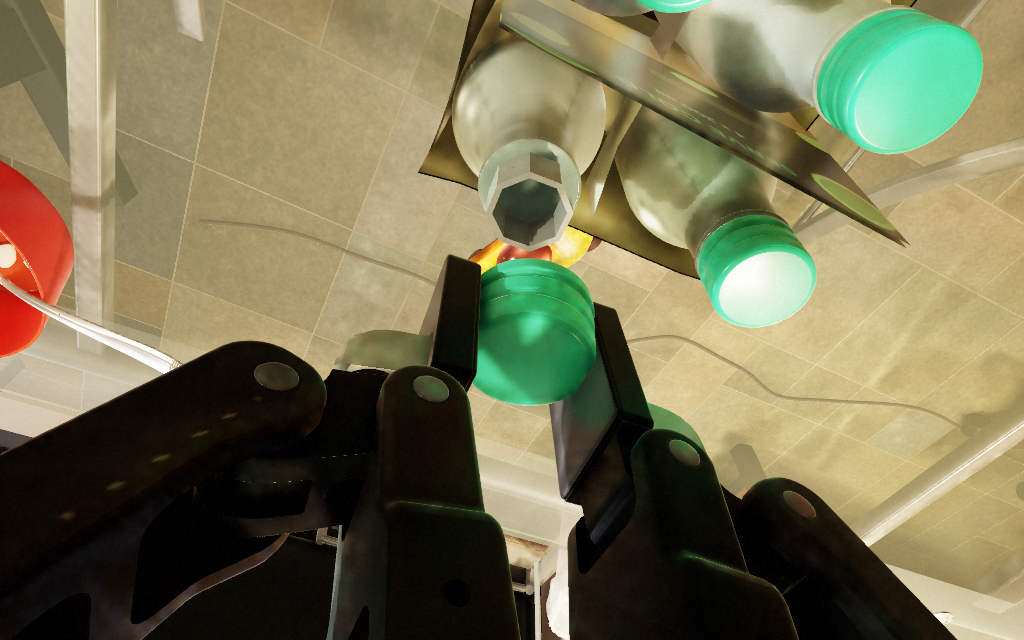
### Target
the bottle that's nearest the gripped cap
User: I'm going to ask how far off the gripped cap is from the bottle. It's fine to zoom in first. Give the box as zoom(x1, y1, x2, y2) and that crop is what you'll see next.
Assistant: zoom(330, 90, 660, 420)
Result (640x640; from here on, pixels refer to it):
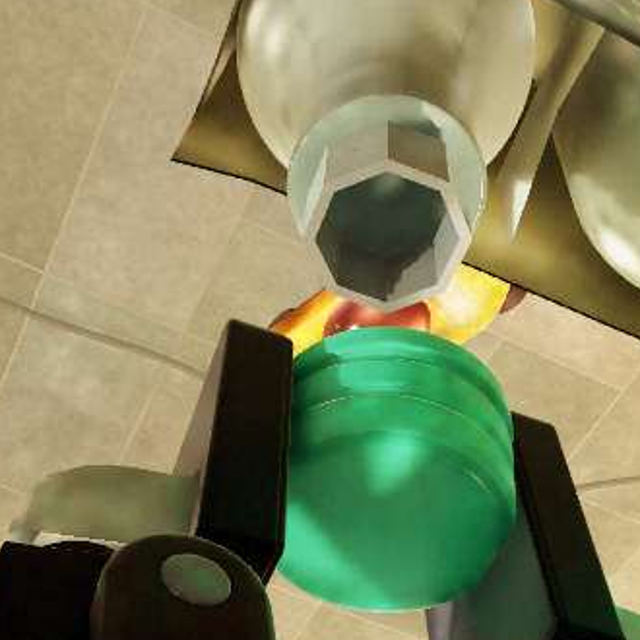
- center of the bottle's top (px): x=386, y=239

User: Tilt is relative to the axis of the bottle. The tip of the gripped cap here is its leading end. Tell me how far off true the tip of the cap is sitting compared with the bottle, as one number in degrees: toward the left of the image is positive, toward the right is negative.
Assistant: -2°

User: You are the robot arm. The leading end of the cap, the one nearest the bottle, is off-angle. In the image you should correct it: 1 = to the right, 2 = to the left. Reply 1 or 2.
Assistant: 2
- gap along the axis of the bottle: 27.8 mm
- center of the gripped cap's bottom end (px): x=387, y=423
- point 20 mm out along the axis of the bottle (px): x=387, y=326
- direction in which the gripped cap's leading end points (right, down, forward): [0.06, -0.67, 0.74]

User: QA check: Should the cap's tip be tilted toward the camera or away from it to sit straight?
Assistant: The tip should be tilted 5° away from the camera.

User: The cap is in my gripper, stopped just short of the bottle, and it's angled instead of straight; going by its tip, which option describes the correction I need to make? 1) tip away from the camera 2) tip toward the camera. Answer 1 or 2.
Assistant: 1

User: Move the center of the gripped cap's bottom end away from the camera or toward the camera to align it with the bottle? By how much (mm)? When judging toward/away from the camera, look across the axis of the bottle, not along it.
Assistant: toward, 7.0 mm

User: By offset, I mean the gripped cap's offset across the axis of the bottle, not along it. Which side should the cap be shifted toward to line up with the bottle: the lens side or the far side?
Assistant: the lens side
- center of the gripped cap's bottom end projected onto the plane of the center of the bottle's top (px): x=386, y=290
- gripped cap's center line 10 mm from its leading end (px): x=383, y=491
